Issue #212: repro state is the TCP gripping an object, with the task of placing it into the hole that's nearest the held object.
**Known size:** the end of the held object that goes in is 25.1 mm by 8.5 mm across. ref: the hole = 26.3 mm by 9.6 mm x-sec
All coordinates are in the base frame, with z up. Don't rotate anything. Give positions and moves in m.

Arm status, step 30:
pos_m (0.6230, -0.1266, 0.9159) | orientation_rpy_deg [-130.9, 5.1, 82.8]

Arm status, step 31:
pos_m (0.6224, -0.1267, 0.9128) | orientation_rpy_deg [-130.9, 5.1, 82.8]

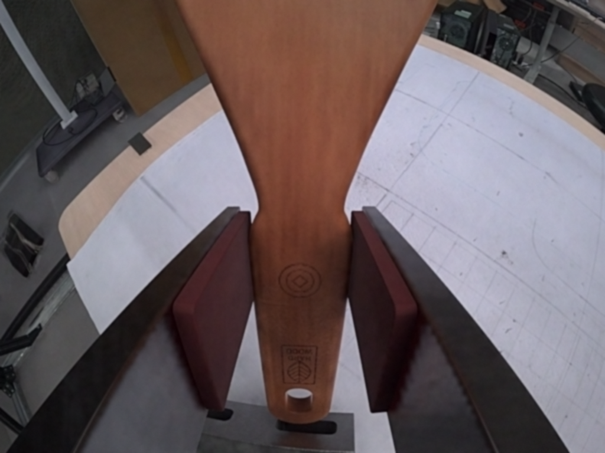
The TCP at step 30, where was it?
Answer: (0.6230, -0.1266, 0.9159)
